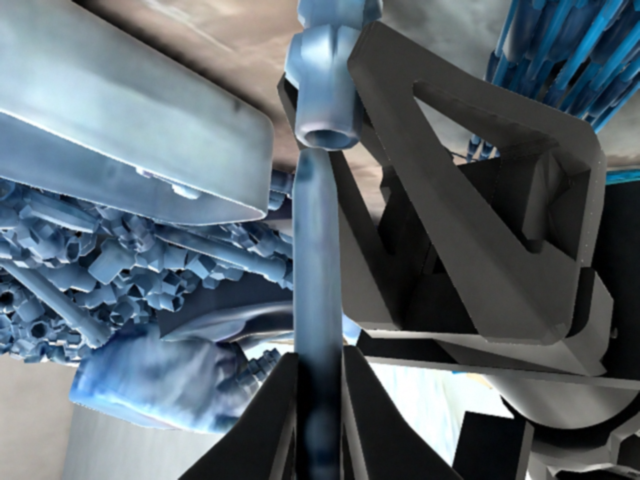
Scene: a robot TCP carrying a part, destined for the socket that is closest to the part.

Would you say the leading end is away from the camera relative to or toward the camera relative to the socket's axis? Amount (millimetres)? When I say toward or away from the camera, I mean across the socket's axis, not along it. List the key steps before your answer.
Leading end at (313, 152), socket at (327, 138)
Gap along the axis ≈ 2.2 mm
Pushed straight in, it lands at (314, 144)
Its miss has a component of 6.4 px away from the camera
Scale that way ≈ 1.65 px/mm
Offset = 6.4 / 1.65 = 3.9 mm
So: Away, 3.9 mm
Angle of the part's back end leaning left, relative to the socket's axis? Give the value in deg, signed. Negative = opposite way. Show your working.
Leading end at (313, 152)
50 mm back along its center line: (319, 372)
If it were straight, that would be at (293, 371)
The difference has a component of 26.1 px right
At about 4.65 px/mm, that's 26.1 / 4.65 = 5.6 mm
Its back end leans asin(5.6 / 50) = 6° that way, so its leading end points left
So: -6
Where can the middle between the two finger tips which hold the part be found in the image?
(319, 372)
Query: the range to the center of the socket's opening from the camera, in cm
12.4 cm
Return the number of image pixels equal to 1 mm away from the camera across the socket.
1.7
